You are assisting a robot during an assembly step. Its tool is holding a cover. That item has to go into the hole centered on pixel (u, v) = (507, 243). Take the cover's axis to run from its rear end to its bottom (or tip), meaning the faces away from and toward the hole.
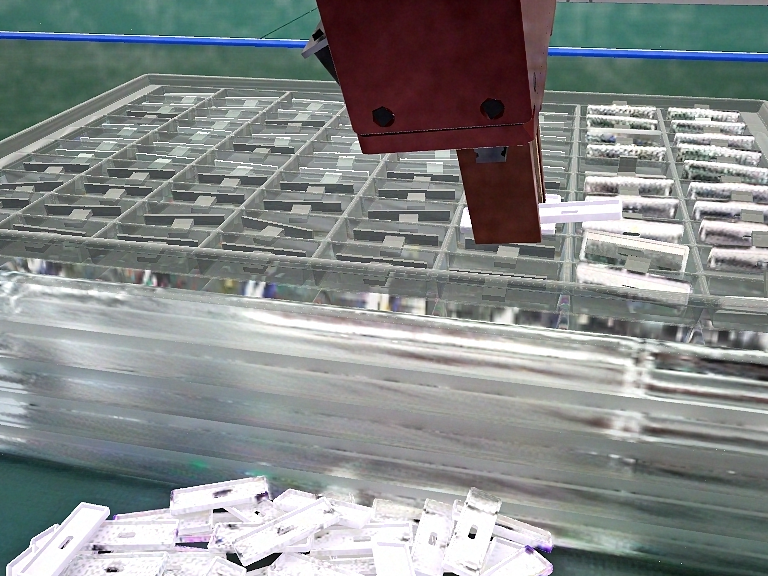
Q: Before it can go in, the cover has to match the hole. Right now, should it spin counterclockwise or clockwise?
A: counterclockwise

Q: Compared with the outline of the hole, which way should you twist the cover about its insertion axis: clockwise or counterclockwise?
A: Twist it counterclockwise.

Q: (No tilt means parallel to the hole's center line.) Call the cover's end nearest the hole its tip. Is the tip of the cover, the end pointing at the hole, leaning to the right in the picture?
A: Yes

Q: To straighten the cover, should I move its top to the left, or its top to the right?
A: Top to the right

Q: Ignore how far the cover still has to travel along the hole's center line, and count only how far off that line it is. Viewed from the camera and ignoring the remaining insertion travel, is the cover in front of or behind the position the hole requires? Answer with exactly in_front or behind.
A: behind

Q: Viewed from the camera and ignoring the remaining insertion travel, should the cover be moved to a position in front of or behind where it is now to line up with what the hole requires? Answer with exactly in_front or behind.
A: in_front

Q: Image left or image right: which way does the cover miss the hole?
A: Image right
